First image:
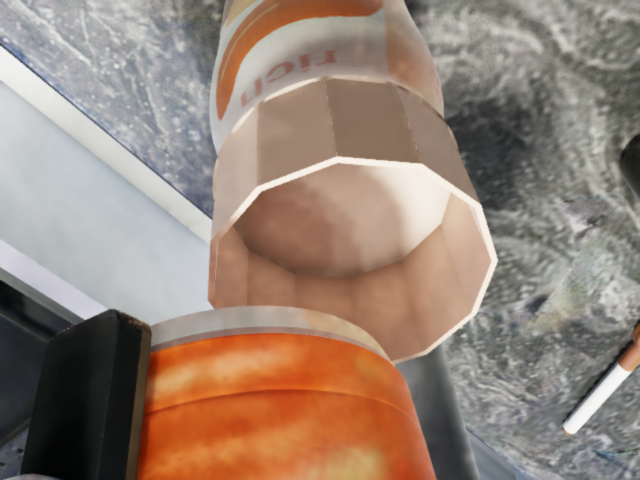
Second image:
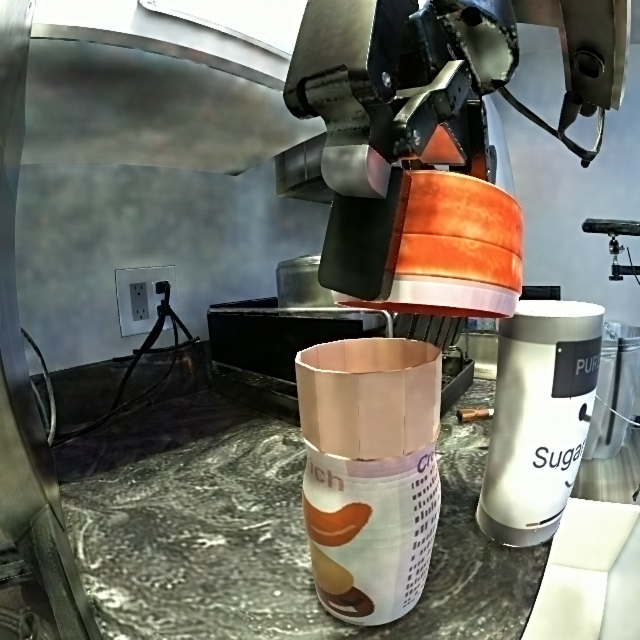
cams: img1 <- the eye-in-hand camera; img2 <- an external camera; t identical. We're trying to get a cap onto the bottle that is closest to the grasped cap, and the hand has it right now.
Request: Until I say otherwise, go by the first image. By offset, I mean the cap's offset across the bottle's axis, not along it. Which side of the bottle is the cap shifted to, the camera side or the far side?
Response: The far side, 14.0 mm.

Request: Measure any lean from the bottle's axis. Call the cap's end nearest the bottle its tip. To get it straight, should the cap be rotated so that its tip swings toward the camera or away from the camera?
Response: Away from the camera

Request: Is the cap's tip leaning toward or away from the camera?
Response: It's leaning toward the camera.

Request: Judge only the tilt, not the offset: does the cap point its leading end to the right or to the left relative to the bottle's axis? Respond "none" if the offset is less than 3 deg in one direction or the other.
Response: left

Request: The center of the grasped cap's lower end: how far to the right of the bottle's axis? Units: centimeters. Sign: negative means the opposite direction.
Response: -2.63
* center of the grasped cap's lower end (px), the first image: [236, 398]
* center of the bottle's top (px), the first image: [351, 280]
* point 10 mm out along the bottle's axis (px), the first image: [356, 313]
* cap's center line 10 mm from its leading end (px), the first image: [240, 443]
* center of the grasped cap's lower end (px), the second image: [423, 310]
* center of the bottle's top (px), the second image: [368, 351]
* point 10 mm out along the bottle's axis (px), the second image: [367, 329]
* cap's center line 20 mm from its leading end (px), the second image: [426, 256]
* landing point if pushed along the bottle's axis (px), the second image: [423, 362]
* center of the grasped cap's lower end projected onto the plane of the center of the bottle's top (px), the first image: [238, 330]

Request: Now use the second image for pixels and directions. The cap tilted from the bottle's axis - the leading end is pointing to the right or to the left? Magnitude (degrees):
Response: left, 7 deg

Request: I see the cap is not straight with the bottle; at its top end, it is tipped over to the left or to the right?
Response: It is tipped to the right.
